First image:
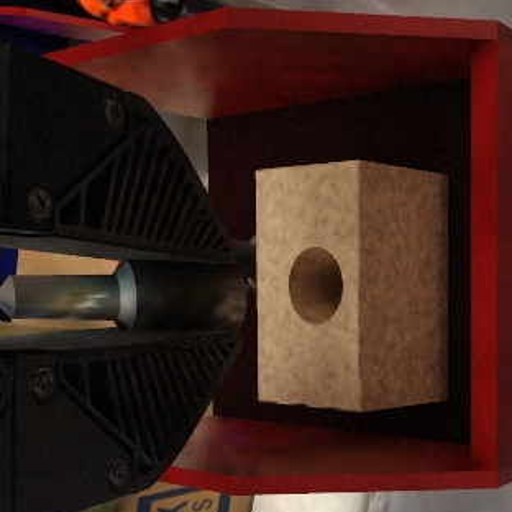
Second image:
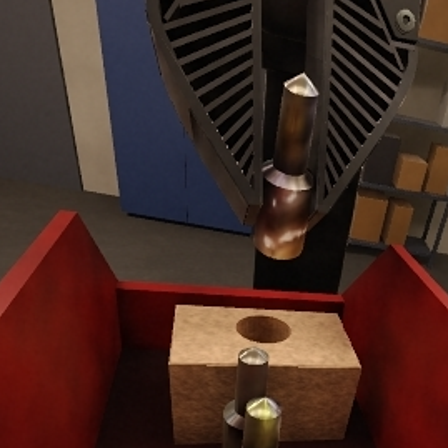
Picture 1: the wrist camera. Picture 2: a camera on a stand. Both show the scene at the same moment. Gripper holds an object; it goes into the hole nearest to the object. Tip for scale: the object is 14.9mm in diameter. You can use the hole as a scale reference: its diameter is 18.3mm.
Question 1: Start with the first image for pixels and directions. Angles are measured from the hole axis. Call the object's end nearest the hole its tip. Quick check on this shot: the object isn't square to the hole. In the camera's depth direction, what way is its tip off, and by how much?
Toward the camera, 16.3°
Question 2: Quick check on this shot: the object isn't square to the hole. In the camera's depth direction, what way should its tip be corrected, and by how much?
Away from the camera, 16.3°
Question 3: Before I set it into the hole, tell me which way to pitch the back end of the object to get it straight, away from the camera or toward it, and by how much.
Toward the camera by 16.3°
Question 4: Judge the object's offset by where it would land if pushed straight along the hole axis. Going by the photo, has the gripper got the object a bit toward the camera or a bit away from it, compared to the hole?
A bit toward the camera, 4.4 mm.
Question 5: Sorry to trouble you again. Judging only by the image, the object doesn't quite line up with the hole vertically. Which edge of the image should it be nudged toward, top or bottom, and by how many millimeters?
Top, 2.8 mm
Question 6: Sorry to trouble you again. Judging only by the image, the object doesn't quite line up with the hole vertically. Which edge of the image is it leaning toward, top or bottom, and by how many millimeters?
Bottom, 2.8 mm
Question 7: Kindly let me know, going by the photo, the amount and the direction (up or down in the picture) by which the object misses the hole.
Down, 2.8 mm
